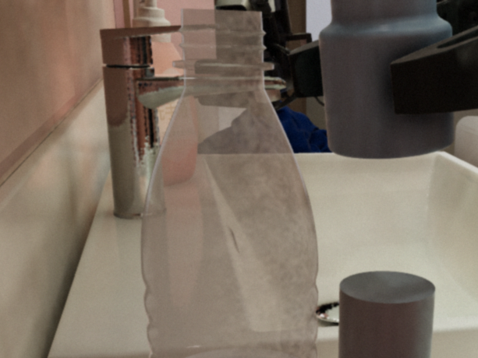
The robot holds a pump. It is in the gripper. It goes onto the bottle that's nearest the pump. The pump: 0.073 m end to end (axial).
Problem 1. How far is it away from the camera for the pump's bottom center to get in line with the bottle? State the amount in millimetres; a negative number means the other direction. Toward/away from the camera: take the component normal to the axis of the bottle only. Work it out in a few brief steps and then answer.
Bottom at [391, 145], bottle at [387, 286]
Gap along the axis ≈ 33.9 mm
Pushed straight on, it lands at [386, 280]
Its miss has a component of 5.2 px farther from the camera
Scale that way ≈ 1.33 px/mm
Offset = 5.2 / 1.33 = 3.9 mm
Final answer: -3.9
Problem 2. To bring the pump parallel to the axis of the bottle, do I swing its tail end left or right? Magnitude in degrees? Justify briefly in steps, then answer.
Bottom at [391, 145]
30 mm back along its center line: [383, 8]
If it were straight, that would be at [396, 8]
The difference has a component of 12.7 px left
At about 4.55 px/mm, that's 12.7 / 4.55 = 2.8 mm
Its tail end leans asin(2.8 / 30) = 5° that way, so its bottom points right
Final answer: Right, 5°
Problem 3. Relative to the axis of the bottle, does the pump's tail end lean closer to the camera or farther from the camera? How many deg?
Closer, 3°
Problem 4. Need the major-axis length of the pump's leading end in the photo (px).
126 px
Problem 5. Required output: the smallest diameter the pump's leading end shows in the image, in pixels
27 px
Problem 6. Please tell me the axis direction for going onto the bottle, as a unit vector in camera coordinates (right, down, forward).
[-0.03, 0.94, 0.35]
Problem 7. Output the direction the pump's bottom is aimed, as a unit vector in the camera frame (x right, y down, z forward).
[0.06, 0.91, 0.40]
